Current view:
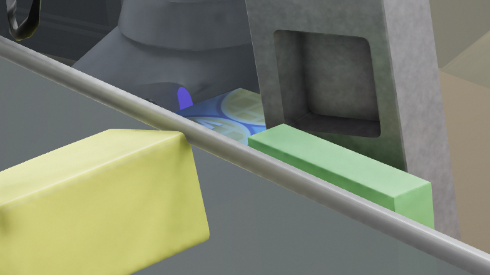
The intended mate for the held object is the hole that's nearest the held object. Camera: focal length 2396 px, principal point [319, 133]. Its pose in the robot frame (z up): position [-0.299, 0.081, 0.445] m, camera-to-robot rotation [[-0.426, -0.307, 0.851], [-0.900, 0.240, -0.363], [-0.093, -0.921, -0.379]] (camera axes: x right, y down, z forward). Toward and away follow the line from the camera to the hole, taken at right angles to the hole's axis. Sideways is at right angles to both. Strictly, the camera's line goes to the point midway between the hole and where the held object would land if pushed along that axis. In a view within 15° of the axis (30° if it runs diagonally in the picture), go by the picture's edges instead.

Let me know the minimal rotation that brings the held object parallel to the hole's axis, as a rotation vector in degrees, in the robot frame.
[-1, -1, 10]

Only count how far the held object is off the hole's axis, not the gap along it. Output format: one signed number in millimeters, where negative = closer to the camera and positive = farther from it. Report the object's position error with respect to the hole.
-7.9

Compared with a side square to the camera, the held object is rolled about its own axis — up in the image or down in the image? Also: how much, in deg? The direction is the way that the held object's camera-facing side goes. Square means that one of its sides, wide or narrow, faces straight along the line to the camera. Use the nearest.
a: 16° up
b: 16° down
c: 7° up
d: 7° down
b

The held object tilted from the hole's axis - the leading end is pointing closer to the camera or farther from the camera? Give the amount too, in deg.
Closer, 8°

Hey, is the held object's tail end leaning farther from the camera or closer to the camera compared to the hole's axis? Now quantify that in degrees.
Farther, 8°

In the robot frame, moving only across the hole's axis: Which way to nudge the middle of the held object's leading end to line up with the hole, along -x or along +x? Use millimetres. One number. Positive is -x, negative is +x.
-6.2

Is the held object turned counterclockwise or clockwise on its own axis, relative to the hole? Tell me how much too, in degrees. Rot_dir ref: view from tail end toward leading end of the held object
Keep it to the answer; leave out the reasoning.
Counterclockwise, 7°

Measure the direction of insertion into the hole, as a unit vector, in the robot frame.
[0.48, -0.88, 0.00]

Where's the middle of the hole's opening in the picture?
[326, 83]

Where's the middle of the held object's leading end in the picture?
[161, 182]

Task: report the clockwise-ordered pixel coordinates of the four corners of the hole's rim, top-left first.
[269, 28], [368, 37], [383, 139], [285, 127]

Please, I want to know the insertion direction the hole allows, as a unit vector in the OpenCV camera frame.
[0.59, -0.36, 0.73]

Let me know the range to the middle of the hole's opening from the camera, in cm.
100.0 cm

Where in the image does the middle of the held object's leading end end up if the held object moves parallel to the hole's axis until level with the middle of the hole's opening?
[339, 78]
